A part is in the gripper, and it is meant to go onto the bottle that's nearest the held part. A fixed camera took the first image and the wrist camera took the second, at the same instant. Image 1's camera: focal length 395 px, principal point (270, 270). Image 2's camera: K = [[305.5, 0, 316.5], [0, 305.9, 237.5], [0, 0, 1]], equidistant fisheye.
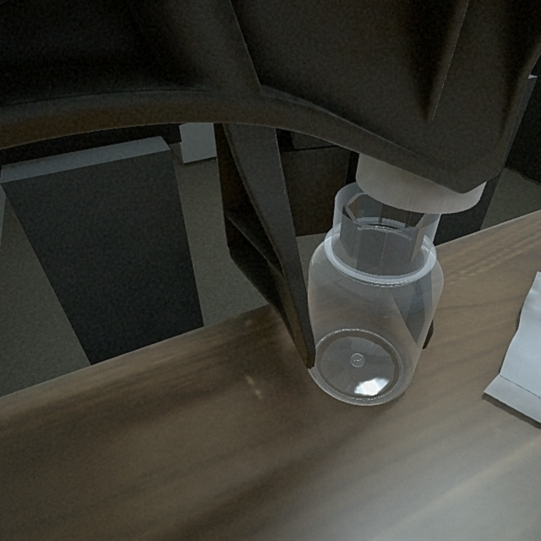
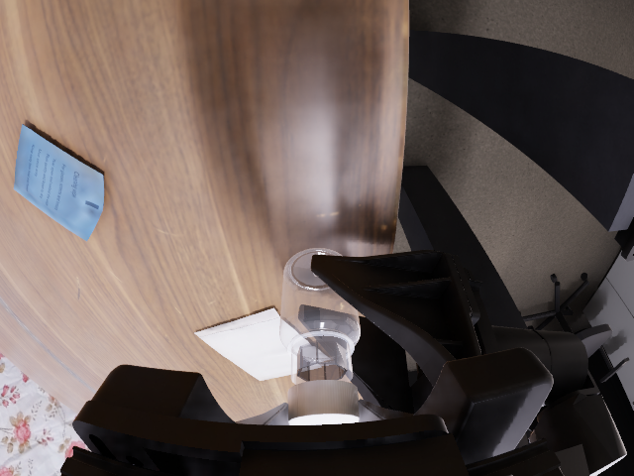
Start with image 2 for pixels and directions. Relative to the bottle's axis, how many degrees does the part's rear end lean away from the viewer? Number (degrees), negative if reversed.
3.1
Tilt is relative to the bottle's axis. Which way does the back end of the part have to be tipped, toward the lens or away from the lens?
Toward the lens
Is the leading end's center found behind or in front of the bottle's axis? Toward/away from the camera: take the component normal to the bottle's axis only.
behind
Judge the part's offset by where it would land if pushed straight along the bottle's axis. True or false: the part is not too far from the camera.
False
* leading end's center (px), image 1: (415, 184)
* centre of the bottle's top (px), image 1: (385, 209)
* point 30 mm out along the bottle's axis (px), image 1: (404, 111)
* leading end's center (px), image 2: (322, 392)
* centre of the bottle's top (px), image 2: (321, 373)
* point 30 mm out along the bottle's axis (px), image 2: (323, 428)
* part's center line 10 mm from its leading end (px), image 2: (323, 409)
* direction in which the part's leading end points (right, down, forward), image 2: [-0.03, -0.66, 0.75]
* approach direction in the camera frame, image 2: [-0.02, -0.62, 0.78]
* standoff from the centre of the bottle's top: 6.4 mm
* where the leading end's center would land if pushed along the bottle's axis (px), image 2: (322, 381)
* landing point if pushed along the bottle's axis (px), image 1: (411, 202)
